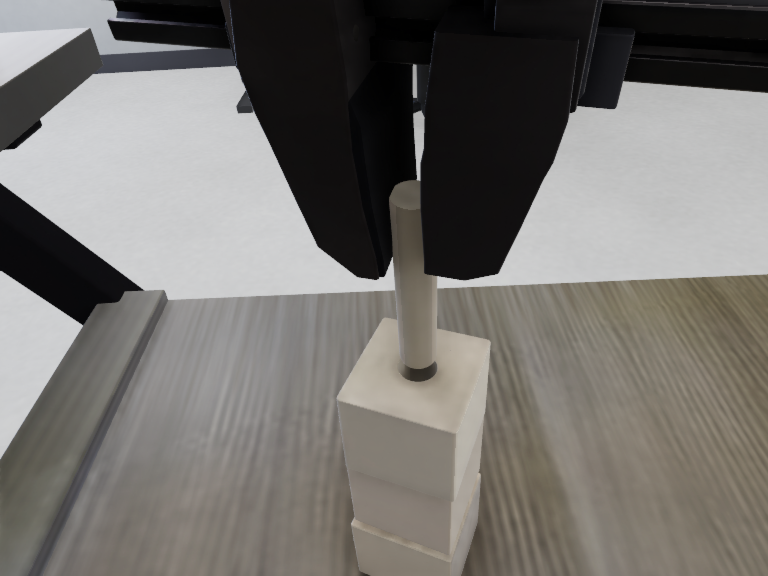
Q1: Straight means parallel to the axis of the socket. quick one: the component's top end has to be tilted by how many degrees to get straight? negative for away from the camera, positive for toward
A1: -9.2°

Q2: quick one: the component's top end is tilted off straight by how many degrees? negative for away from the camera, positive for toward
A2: +9.2°

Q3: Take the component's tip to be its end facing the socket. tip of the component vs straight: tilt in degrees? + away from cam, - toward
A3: +9.2°
